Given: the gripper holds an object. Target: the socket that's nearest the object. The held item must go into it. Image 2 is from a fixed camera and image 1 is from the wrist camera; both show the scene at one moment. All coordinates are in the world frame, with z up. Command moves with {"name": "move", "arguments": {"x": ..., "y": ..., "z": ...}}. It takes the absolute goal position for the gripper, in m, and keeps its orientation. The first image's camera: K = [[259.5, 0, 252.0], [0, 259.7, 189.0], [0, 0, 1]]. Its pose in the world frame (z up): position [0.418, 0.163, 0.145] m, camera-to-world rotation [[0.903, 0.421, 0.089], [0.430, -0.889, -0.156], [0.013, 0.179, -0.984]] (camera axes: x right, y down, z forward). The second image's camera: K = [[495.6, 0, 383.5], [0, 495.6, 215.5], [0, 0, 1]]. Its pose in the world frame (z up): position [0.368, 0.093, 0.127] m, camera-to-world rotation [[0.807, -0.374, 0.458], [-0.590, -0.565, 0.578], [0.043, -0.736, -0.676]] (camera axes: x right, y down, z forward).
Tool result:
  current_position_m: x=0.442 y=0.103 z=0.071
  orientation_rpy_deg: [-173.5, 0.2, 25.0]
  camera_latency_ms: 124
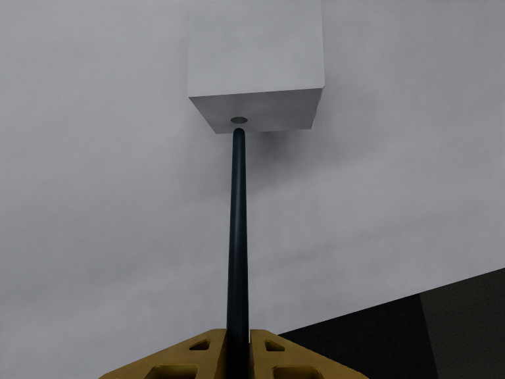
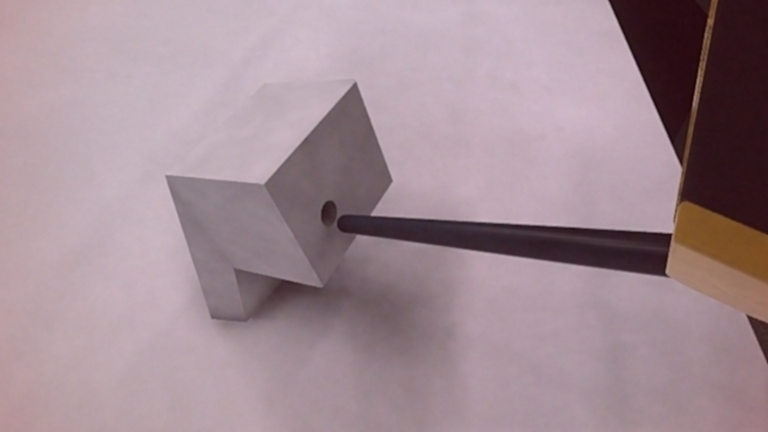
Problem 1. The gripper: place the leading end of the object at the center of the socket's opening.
{"name": "move", "arguments": {"x": 0.441, "y": 0.106, "z": 0.073}}
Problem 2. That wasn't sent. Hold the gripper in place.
{"name": "move", "arguments": {"x": 0.442, "y": 0.103, "z": 0.071}}
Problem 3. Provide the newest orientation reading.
[-173.5, 0.2, 25.0]
